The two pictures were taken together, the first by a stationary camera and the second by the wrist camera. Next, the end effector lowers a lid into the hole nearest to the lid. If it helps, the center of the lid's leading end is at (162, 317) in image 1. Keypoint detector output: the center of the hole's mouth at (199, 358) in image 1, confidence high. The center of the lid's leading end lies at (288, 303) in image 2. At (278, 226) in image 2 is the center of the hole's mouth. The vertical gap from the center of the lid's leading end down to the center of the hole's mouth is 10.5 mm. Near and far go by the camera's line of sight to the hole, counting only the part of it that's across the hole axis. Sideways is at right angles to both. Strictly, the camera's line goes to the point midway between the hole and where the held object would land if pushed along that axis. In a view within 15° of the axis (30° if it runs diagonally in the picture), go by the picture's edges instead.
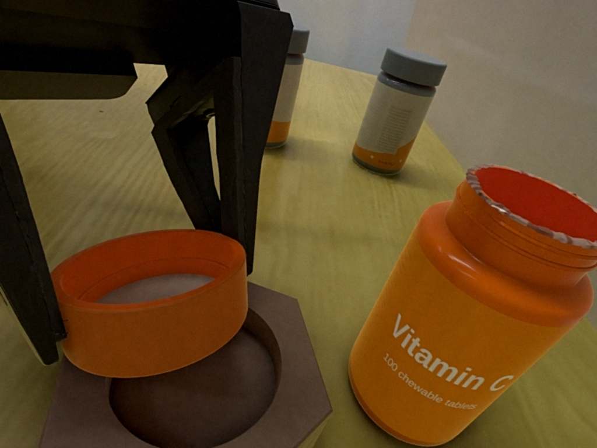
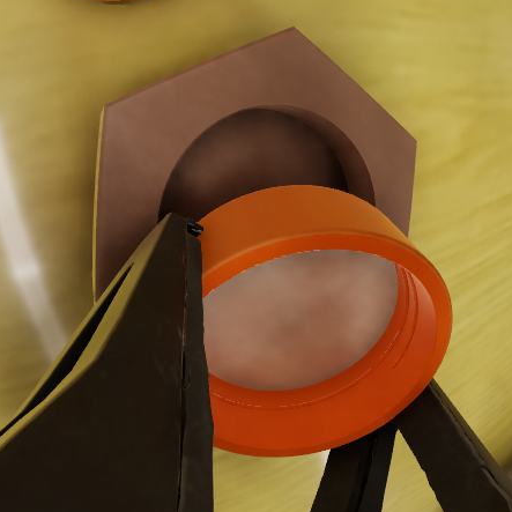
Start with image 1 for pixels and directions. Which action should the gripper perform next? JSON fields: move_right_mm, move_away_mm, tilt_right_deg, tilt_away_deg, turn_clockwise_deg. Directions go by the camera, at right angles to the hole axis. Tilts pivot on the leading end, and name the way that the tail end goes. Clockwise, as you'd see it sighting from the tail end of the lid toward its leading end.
{"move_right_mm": 11.0, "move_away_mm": -7.6, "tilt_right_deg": 8, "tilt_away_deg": -19, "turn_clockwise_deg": 0}
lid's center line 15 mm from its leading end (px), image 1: (155, 271)
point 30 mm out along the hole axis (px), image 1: (206, 291)
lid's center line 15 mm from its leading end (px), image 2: (305, 355)
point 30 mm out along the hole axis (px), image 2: (362, 260)
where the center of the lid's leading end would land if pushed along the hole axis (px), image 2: (266, 287)
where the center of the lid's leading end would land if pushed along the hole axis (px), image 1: (163, 338)

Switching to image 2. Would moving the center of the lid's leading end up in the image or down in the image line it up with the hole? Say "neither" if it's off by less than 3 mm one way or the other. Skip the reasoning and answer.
up

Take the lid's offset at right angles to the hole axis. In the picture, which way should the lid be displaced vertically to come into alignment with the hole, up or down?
Up
